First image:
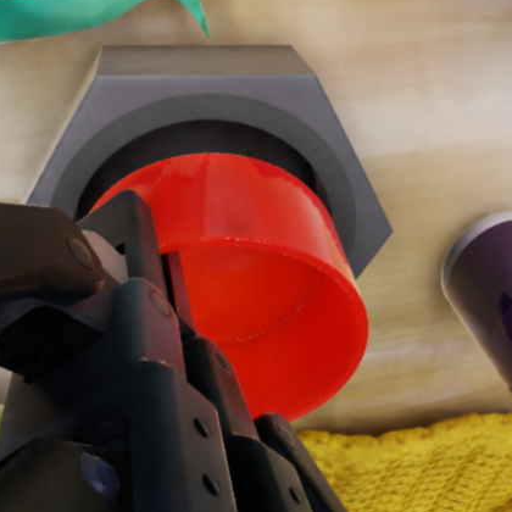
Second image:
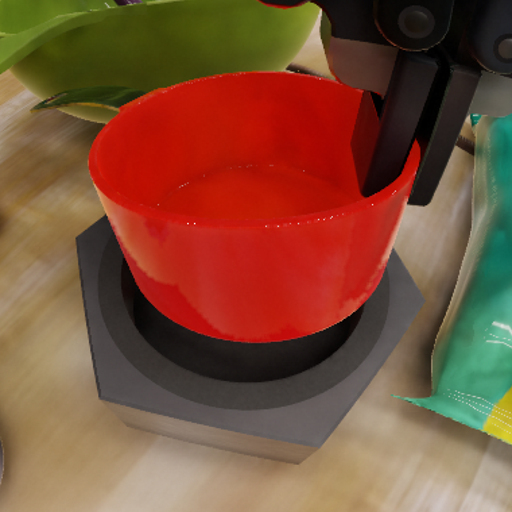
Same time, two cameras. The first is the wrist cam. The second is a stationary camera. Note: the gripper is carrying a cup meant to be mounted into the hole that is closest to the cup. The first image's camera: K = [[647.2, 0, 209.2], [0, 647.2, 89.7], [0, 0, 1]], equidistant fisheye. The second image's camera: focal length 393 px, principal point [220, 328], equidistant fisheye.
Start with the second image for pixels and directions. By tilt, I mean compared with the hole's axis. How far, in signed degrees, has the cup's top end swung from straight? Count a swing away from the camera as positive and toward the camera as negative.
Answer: +6.9°
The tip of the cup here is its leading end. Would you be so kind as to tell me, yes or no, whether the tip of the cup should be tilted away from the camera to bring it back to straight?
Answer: Yes
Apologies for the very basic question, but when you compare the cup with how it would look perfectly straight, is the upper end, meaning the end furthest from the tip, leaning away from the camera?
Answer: Yes
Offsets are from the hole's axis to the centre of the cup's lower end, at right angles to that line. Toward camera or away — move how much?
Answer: 1.6 mm away from the camera.
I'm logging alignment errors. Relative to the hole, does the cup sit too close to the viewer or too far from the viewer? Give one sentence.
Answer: It sits too close to the viewer.
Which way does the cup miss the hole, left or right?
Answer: right
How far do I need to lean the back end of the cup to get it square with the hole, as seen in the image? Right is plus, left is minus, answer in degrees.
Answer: 5.5°
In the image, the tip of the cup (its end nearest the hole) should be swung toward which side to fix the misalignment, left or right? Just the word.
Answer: left
